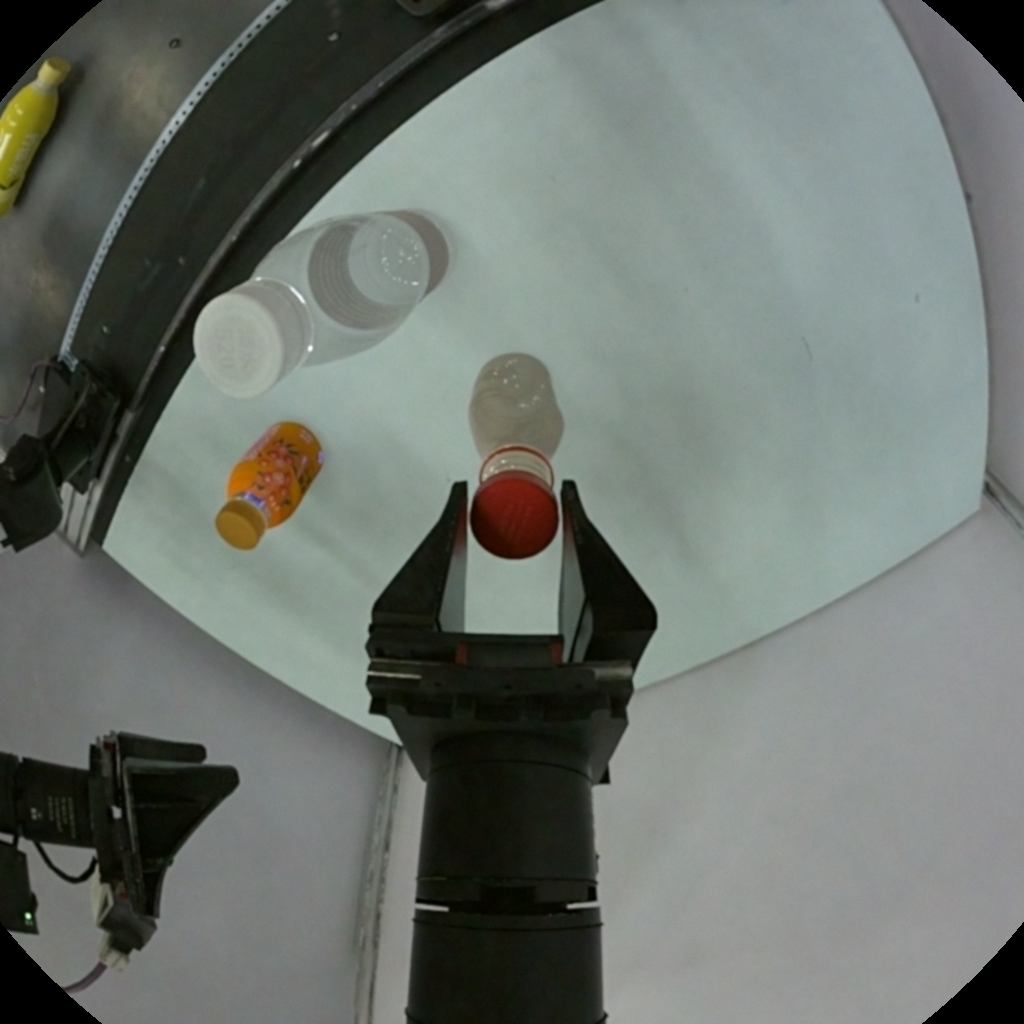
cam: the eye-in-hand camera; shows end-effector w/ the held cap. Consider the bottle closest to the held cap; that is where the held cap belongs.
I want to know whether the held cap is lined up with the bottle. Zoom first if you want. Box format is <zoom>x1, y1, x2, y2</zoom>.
<zoom>450, 420, 650, 620</zoom>
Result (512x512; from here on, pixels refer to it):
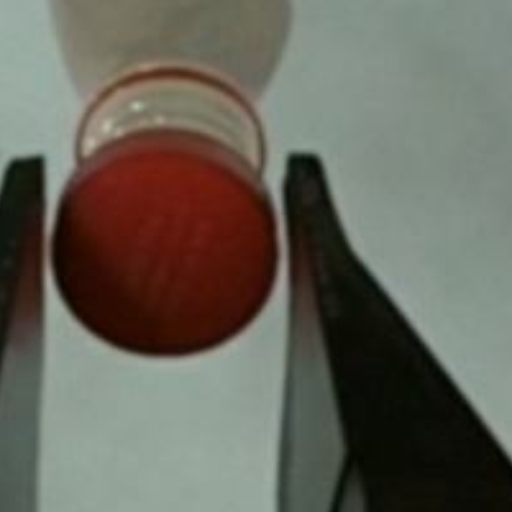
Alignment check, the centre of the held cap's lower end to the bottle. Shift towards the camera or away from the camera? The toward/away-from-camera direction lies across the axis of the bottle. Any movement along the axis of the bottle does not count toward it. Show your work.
Leading end at [165, 232], bottle at [169, 189]
Gap along the axis ≈ 26.4 mm
Pushed straight on, it lands at [167, 147]
Its miss has a component of 41.4 px towards the camera
Scale that way ≈ 4.1 px/mm
Offset = 41.4 / 4.1 = 10.1 mm
Answer: Away
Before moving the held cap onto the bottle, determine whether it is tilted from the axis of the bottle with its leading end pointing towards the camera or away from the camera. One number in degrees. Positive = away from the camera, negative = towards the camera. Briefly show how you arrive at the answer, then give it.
Leading end at [165, 232]
10 mm back along its center line: [164, 258]
If it were straight, that would be at [164, 269]
The difference has a component of 10.4 px towards the camera
At about 4.48 px/mm, that's 10.4 / 4.48 = 2.3 mm
Its tail end leans asin(2.3 / 10) = 13° that way, so its leading end points away from the camera
Answer: 13
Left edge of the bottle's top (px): [83, 187]
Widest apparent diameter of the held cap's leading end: 226 px
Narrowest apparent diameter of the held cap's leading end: 203 px
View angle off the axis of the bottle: 37°
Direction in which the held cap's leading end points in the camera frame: [0.03, -0.43, 0.90]
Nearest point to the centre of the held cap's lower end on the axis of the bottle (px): [167, 275]
